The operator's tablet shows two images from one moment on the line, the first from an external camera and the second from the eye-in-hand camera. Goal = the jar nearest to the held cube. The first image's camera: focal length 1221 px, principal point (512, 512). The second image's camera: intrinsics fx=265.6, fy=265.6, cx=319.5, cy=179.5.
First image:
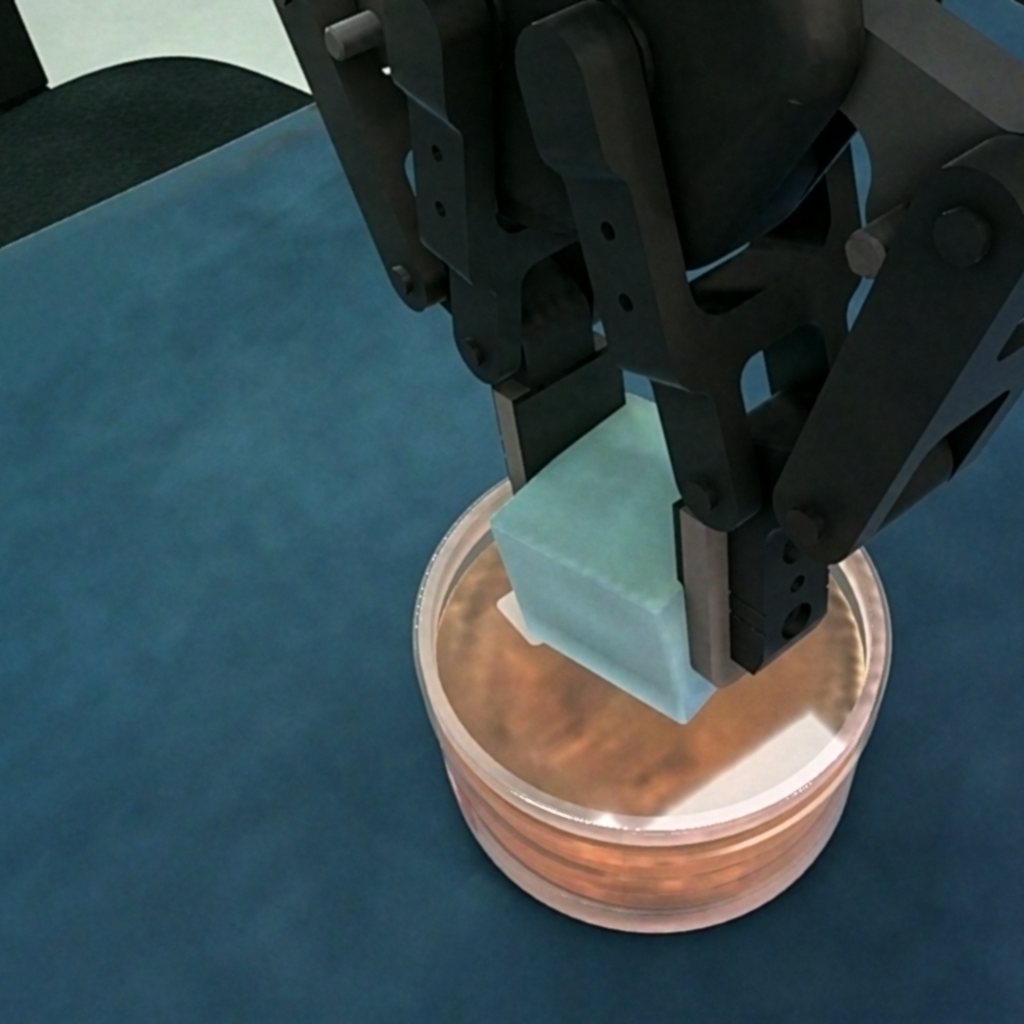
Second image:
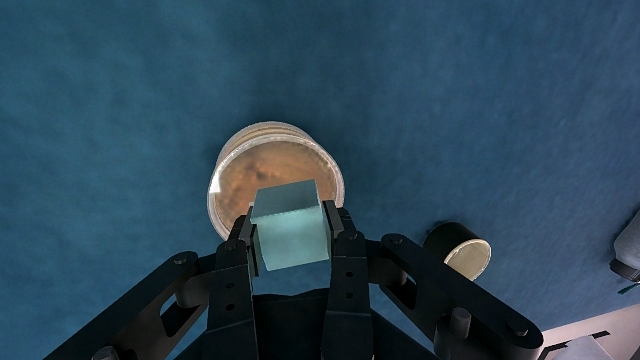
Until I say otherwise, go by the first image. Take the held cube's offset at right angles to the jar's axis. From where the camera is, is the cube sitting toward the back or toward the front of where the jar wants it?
front
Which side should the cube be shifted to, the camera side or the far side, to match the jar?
The far side, 4.9 mm.
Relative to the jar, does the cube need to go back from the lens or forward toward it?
Back from the lens, 4.9 mm.
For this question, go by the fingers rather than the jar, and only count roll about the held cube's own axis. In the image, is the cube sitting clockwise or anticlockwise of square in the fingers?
anticlockwise
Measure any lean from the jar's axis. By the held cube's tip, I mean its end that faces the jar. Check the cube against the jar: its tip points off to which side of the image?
Right
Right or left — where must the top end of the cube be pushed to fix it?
It must be pushed to the right.
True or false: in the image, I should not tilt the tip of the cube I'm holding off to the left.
False
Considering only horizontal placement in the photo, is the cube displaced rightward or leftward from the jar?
It's displaced rightward.
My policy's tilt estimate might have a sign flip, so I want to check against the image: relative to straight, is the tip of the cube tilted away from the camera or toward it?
The tip is tilted toward the camera.
